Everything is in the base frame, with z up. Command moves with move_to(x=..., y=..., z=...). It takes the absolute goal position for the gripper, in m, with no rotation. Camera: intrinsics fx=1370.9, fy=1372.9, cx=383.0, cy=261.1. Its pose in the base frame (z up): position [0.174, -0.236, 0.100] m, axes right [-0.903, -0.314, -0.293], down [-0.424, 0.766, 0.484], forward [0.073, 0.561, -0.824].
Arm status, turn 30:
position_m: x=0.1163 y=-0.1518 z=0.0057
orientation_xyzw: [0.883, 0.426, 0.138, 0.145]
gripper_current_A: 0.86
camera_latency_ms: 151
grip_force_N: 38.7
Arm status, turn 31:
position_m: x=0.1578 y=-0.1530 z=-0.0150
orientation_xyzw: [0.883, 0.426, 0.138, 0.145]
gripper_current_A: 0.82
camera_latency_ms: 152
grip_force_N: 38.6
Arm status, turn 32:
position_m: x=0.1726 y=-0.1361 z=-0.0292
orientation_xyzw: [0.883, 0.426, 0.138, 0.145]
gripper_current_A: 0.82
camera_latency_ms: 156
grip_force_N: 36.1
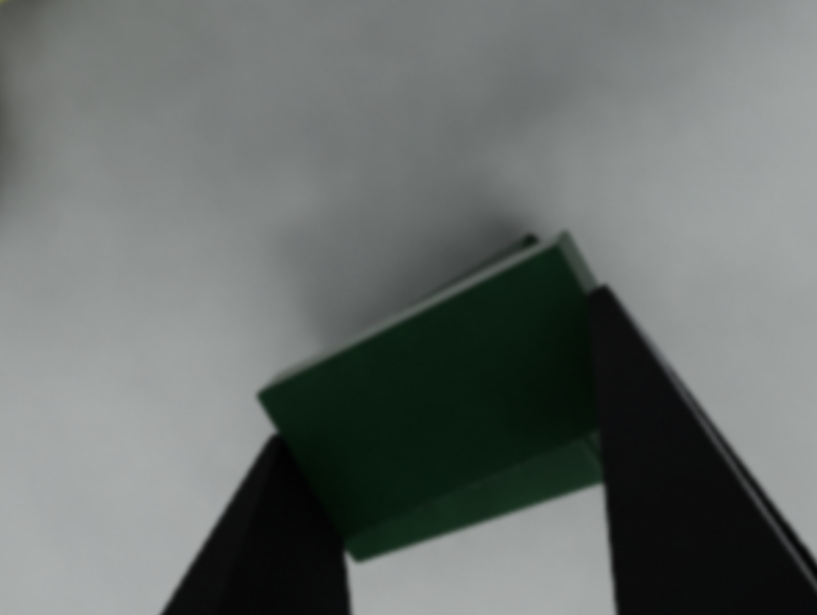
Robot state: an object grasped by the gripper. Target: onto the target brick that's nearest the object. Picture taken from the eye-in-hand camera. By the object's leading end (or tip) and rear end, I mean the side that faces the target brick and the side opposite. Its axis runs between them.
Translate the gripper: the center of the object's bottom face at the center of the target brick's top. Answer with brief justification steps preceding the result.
Now at x=0.1726 y=-0.1361 z=-0.0292
Move by x=-0.0023 y=0.0197 z=-0.0066
x: 0.1726 - 0.0023 = 0.1703
y: -0.1361 + 0.0197 = -0.1164
z: -0.0292 - 0.0066 = -0.0358
=> move_to(x=0.1703, y=-0.1164, z=-0.0358)
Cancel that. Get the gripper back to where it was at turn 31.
move_to(x=0.1578, y=-0.1530, z=-0.0150)
